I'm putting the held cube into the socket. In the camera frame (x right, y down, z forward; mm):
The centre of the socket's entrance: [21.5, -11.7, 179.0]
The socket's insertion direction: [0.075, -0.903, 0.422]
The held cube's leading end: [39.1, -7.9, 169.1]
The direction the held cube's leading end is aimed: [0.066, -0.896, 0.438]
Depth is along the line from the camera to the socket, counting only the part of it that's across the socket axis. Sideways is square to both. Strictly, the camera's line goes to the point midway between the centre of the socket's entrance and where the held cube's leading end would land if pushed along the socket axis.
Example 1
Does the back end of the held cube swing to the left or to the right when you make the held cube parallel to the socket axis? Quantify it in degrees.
1° left
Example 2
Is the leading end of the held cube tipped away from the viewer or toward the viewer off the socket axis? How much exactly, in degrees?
1° away
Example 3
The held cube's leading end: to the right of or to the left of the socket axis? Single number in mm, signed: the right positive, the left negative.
19
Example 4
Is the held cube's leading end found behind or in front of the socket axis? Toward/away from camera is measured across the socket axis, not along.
in front
